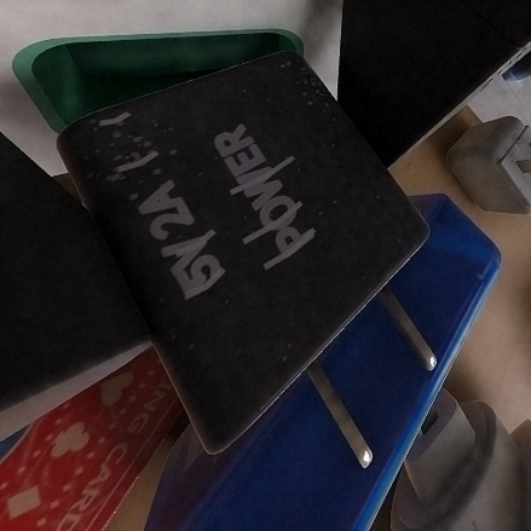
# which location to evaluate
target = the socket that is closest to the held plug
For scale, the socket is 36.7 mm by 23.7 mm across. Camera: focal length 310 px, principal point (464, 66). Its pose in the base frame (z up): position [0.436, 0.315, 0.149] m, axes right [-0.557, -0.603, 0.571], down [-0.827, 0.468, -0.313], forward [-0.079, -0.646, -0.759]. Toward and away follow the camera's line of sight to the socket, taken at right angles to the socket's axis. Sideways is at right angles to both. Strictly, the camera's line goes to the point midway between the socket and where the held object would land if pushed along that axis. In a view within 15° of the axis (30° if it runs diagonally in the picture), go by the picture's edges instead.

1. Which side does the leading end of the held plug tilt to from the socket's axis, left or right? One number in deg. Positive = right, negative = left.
-16

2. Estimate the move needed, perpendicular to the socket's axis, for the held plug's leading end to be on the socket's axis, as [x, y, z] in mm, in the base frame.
[0.2, 1.7, -0.8]

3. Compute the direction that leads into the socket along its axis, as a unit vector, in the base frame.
[0.81, -0.32, -0.49]

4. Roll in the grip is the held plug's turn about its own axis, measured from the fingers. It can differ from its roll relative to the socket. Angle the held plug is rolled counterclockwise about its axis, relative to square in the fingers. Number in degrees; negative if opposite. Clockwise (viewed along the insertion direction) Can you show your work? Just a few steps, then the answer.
Across its leading end, its midline runs from (72, 155) to (299, 69)
Square in the fingers, that would run from (68, 151) to (298, 73)
So it's rolled about 5° counterclockwise
=> 5

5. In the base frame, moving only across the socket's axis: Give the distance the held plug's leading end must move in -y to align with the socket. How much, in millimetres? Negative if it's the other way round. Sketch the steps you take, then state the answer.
Move right ≈ -1.6 mm, along [-0.38, -0.92, -0.03]
Move away from the camera ≈ 1.0 mm, along [-0.44, 0.21, -0.87]
y: -1.6 × -0.92 + 1.0 × 0.21 = 1.7 mm
=> -1.7

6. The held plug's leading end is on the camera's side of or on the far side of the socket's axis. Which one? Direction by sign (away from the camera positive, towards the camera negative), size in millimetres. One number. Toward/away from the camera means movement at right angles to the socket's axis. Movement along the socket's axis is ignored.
-1.0

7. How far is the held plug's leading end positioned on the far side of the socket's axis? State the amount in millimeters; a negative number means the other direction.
-1.0

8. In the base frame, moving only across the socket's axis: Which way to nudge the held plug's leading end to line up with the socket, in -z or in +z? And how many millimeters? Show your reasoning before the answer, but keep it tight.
Move right ≈ -1.6 mm, along [-0.38, -0.92, -0.03]
Move away from the camera ≈ 1.0 mm, along [-0.44, 0.21, -0.87]
z: -1.6 × -0.03 + 1.0 × -0.87 = -0.8 mm
=> -z, 0.8 mm

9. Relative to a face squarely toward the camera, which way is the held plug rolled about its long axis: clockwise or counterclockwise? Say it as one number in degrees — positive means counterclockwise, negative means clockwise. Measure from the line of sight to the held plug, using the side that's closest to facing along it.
-6

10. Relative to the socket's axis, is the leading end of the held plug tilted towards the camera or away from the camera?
towards
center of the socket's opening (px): (195, 82)
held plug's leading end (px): (208, 104)
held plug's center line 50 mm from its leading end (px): (358, 340)
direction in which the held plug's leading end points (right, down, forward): [-0.64, -0.74, 0.19]
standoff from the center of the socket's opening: 7.2 mm
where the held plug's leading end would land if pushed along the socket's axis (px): (204, 78)
